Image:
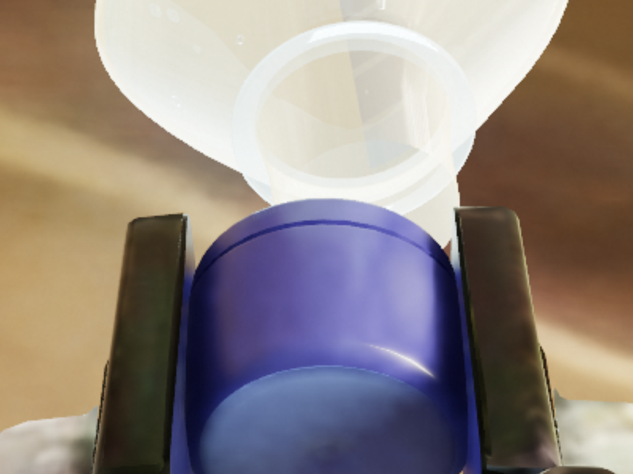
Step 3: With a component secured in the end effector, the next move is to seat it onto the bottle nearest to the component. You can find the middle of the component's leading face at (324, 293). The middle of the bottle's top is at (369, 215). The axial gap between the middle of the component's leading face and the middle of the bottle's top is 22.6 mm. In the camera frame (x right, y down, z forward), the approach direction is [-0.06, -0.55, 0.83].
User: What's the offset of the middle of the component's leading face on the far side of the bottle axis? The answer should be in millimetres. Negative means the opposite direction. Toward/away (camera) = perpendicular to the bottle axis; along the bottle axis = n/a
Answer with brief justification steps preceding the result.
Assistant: Leading end at (324, 293), bottle at (369, 215)
Gap along the axis ≈ 22.6 mm
Pushed straight on, it lands at (308, 167)
Its miss has a component of 56.2 px closer to the camera
Scale that way ≈ 6.38 px/mm
Offset = 56.2 / 6.38 = 8.8 mm
Final answer: -8.8
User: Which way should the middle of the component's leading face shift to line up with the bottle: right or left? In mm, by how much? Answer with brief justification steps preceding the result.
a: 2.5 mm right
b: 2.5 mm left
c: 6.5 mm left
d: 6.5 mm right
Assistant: Leading end at (324, 293), bottle at (369, 215)
Gap along the axis ≈ 22.6 mm
Pushed straight on, it lands at (308, 167)
Its miss has a component of 53.0 px left
Scale that way ≈ 8.13 px/mm
Offset = 53.0 / 8.13 = 6.5 mm
Final answer: d
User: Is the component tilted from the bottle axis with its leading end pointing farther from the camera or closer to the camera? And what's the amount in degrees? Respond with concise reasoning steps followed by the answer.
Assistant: Leading end at (324, 293)
20 mm back along its center line: (327, 438)
If it were straight, that would be at (342, 430)
The difference has a component of 6.6 px farther from the camera
At about 7.09 px/mm, that's 6.6 / 7.09 = 0.9 mm
Its back end leans asin(0.9 / 20) = 3° that way, so its leading end points closer to the camera
Final answer: 3° closer
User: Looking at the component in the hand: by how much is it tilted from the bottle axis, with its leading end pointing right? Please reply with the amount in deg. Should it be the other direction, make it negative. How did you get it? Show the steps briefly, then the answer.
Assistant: Leading end at (324, 293)
20 mm back along its center line: (327, 438)
If it were straight, that would be at (342, 430)
The difference has a component of 16.4 px left
At about 10.16 px/mm, that's 16.4 / 10.16 = 1.6 mm
Its back end leans asin(1.6 / 20) = 5° that way, so its leading end points right
Final answer: 5
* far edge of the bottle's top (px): (379, 284)
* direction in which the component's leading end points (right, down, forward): [0.01, -0.60, 0.80]
